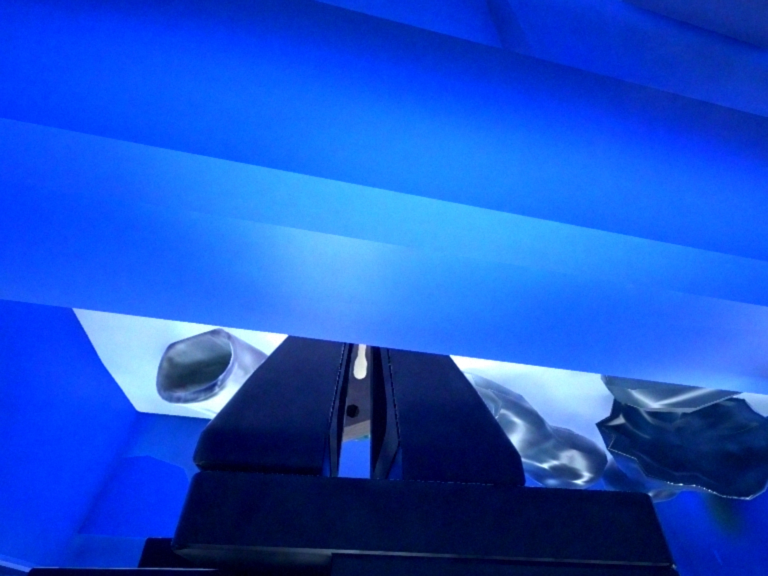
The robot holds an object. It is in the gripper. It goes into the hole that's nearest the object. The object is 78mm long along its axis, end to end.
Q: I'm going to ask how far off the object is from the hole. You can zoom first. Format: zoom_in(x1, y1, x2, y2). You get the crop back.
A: zoom_in(280, 320, 410, 450)
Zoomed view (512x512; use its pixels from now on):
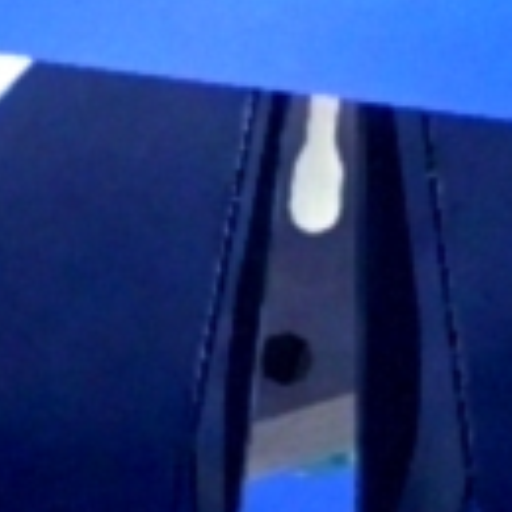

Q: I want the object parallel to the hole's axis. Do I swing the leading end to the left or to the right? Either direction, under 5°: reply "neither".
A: left

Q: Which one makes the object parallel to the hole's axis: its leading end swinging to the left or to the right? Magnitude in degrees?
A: left, 7°

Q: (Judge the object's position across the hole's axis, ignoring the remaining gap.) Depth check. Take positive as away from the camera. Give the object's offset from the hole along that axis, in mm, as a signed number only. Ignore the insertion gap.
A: +7

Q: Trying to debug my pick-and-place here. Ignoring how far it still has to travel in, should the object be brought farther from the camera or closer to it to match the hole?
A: Closer

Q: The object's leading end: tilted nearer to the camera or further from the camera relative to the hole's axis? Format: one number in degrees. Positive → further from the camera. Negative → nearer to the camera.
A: -1

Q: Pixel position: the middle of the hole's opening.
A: (286, 358)

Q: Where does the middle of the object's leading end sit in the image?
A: (313, 224)

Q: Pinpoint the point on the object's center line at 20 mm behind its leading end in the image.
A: (322, 114)

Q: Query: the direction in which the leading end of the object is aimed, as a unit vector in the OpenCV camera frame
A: [-0.09, 0.66, 0.75]

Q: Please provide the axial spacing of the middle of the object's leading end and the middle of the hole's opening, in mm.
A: 15 mm

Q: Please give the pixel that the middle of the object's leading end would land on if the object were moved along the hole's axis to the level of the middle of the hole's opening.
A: (291, 290)

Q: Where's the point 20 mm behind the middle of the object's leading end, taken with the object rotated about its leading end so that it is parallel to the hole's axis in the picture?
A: (346, 124)

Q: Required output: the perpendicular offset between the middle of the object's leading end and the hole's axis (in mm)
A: 8 mm
